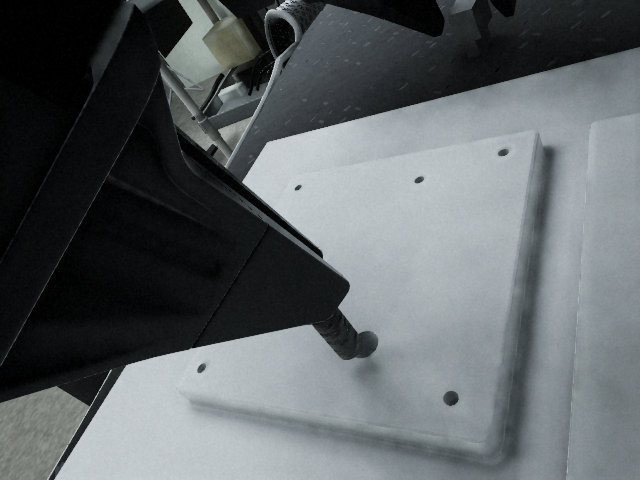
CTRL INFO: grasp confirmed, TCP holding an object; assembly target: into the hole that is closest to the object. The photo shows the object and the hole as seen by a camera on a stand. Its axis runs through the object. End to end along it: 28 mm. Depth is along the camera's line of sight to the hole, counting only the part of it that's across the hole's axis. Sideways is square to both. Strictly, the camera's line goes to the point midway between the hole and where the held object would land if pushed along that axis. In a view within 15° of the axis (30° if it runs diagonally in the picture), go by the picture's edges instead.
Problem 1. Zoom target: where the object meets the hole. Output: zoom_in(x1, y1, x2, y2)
zoom_in(310, 310, 410, 410)
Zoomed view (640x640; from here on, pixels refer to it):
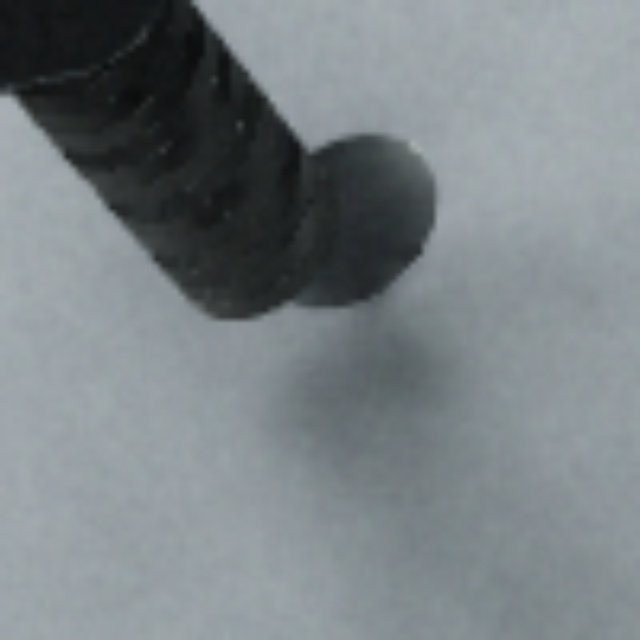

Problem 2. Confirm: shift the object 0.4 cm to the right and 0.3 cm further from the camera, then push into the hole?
Yes. It's already straight, so go ahead.

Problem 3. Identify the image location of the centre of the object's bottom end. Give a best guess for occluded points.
(260, 240)

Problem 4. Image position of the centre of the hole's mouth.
(345, 218)

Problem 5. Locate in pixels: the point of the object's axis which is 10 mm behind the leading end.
(155, 111)

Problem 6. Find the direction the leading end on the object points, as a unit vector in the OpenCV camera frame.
[0.48, 0.66, 0.58]

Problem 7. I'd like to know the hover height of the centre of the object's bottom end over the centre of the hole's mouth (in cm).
0.5 cm

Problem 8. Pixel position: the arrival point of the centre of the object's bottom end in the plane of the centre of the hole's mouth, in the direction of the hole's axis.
(316, 305)
